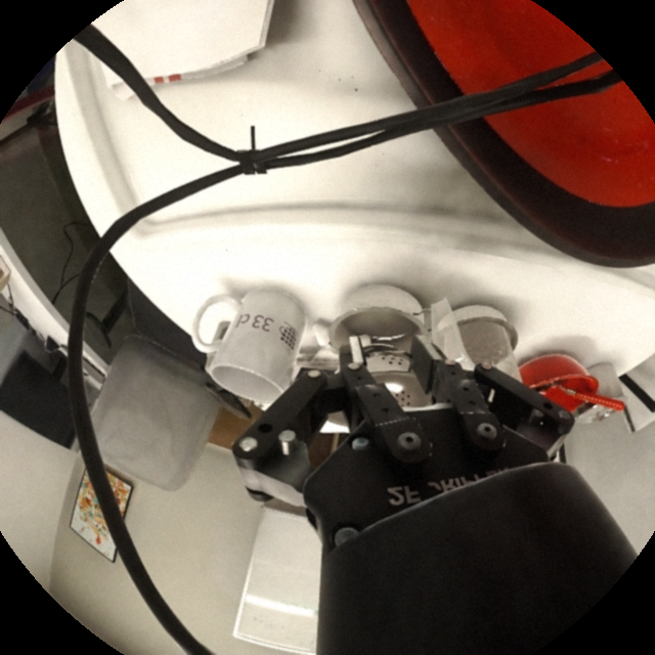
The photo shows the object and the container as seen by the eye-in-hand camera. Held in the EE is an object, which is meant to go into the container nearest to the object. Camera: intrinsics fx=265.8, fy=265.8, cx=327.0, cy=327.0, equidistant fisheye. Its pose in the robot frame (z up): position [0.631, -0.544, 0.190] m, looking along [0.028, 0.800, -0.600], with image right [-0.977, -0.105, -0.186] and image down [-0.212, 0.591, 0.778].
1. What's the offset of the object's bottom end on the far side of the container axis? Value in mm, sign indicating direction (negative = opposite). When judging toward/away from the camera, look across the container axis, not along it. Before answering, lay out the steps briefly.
Leading end at (372, 363), container at (378, 342)
Gap along the axis ≈ 32.8 mm
Pushed straight in, it lands at (375, 334)
Its miss has a component of 7.6 px toward the camera
Scale that way ≈ 0.62 px/mm
Offset = 7.6 / 0.62 = 12.3 mm
Answer: -12.3

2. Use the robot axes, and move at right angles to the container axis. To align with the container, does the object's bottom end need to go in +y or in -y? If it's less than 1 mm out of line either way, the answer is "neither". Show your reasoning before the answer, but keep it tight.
Move right ≈ 3.8 mm, along [-0.98, -0.20, 0.00]
Move away from the camera ≈ 12.4 mm, along [-0.20, 0.98, 0.00]
y: 3.8 × -0.2 + 12.4 × 0.98 = 11.4 mm
Answer: +y

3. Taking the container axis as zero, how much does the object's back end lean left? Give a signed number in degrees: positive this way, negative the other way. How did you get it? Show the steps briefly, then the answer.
Leading end at (372, 363)
10 mm back along its center line: (373, 373)
If it were straight, that would be at (371, 373)
The difference has a component of 2.2 px right
At about 1.17 px/mm, that's 2.2 / 1.17 = 1.9 mm
Its back end leans asin(1.9 / 10) = 11° that way, so its leading end points left
Answer: -11

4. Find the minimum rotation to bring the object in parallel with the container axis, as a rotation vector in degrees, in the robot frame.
[-5, 10, 0]

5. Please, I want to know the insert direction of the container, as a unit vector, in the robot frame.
[0.00, 0.00, -1.00]

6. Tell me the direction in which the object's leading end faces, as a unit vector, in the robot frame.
[0.17, 0.09, -0.98]

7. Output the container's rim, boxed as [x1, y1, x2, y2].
[333, 311, 424, 365]

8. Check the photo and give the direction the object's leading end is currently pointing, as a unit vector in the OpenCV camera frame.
[0.00, -0.74, 0.67]

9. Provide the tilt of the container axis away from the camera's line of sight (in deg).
54°

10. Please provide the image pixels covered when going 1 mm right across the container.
1.0

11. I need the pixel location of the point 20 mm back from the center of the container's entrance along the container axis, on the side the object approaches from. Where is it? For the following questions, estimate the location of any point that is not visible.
(377, 359)
